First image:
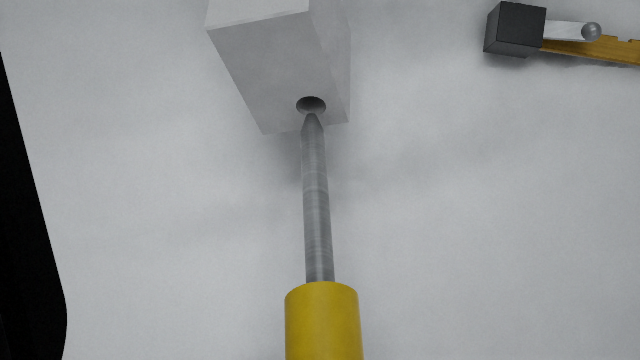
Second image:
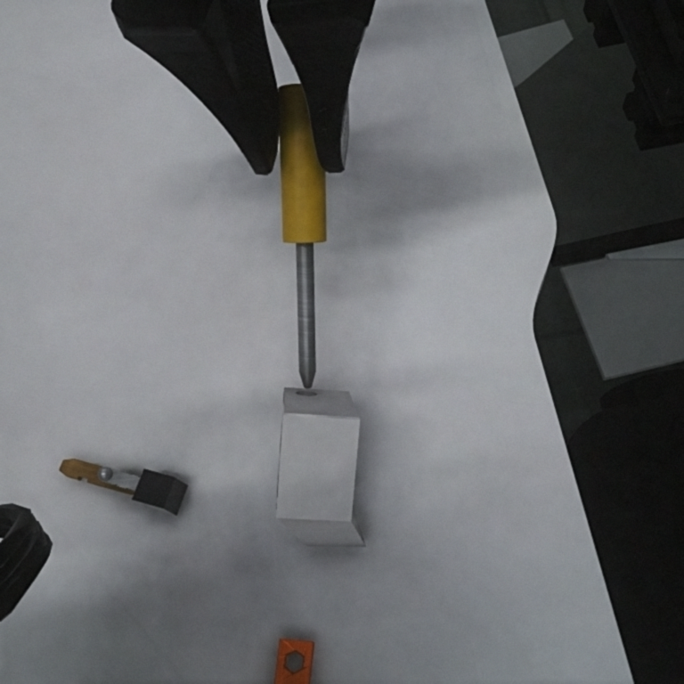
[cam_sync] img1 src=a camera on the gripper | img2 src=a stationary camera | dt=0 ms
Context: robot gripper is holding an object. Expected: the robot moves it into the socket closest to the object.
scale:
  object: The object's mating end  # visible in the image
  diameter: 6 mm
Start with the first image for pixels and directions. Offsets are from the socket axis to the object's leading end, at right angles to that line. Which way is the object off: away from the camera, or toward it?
away
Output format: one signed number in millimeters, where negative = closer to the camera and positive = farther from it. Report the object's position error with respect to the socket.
2
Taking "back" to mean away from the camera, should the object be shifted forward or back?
forward
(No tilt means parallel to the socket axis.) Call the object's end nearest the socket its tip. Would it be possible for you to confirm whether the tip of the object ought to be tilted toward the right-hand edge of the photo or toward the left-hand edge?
It ought to be tilted toward the right-hand edge.
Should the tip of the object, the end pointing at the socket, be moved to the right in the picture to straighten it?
Yes
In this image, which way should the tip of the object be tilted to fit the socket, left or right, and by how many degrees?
Right, 5 degrees
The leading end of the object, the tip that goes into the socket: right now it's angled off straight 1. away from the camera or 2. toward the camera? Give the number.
1
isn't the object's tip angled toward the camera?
no
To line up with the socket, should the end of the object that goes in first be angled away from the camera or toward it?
toward
